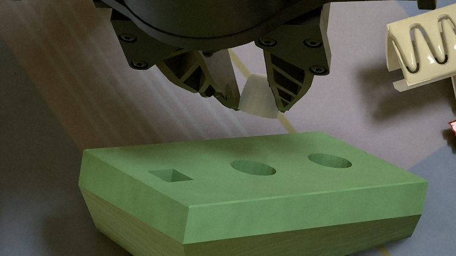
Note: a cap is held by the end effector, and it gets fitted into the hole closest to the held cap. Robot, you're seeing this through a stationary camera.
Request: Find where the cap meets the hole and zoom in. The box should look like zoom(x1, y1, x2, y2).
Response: zoom(190, 40, 330, 180)
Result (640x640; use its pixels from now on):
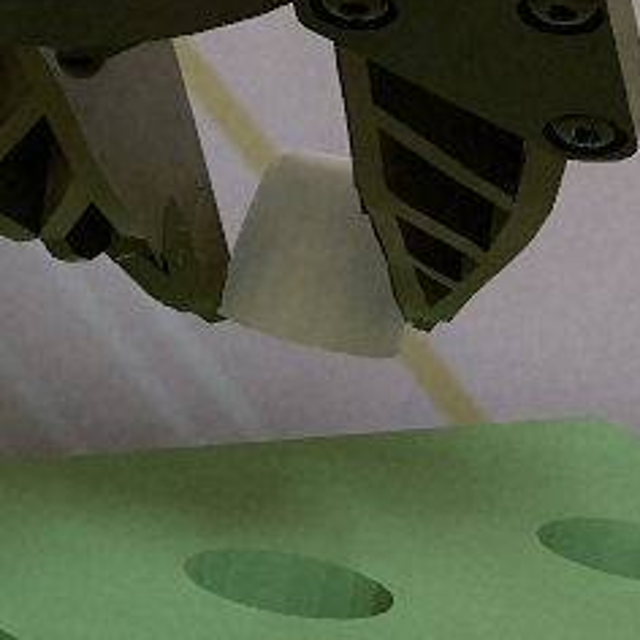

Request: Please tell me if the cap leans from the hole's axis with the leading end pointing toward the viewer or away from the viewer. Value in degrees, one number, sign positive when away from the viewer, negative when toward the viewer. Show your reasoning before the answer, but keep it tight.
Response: If it were straight, the cap would be seen about 75° from end-on
It's seen about 82° from end-on
Its back end leans 82 - 75 = 7° away from the viewer, so its leading end points toward the viewer
Answer: -7

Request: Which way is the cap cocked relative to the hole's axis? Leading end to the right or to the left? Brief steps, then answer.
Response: Leading end at (307, 332)
10 mm back along its center line: (337, 212)
If it were straight, that would be at (328, 213)
The difference has a component of 8.5 px to the right
At about 12.43 px/mm, that's 8.5 / 12.43 = 0.7 mm
Its back end leans asin(0.7 / 10) = 4° that way, so its leading end points to the left
Answer: Left

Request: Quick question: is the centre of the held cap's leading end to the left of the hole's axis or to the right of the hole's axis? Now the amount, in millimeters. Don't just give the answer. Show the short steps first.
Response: Leading end at (307, 332), hole at (288, 583)
Gap along the axis ≈ 21.4 mm
Pushed straight in, it lands at (263, 581)
Its miss has a component of 25.5 px to the left
Scale that way ≈ 12.28 px/mm
Offset = 25.5 / 12.28 = 2.1 mm
Answer: 2.1 mm left
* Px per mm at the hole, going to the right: 12.3
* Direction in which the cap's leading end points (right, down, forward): [-0.24, 0.96, 0.15]
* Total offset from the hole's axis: 2.2 mm
